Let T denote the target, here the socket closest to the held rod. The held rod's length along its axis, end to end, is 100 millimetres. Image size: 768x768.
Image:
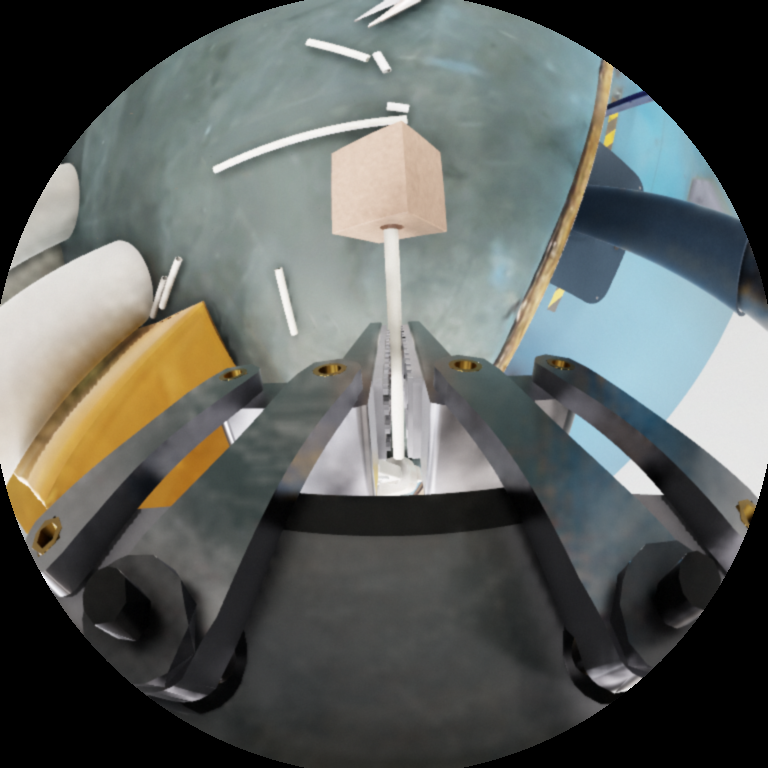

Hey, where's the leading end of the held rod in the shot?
[390, 229]

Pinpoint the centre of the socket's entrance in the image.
[391, 227]

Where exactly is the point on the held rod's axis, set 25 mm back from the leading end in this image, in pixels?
[393, 294]

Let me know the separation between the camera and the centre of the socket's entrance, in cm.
11.1 cm

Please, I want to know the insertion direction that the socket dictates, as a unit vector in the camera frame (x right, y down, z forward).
[-0.04, -0.96, -0.29]

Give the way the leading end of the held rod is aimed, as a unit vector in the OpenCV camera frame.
[-0.05, -0.91, -0.40]

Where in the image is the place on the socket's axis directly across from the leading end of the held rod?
[392, 233]

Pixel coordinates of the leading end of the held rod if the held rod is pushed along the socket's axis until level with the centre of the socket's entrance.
[390, 223]

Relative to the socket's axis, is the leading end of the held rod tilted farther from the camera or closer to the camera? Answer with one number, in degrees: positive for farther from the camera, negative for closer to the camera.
-7

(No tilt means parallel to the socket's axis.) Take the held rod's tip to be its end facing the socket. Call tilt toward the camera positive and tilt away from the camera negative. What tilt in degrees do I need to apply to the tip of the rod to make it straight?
-7°

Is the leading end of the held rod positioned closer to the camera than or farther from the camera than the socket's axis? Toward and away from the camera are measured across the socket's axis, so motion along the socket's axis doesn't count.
closer

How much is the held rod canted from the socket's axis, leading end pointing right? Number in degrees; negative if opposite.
0

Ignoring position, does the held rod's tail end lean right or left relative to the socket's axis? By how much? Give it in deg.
0 degrees

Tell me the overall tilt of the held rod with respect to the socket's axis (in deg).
7
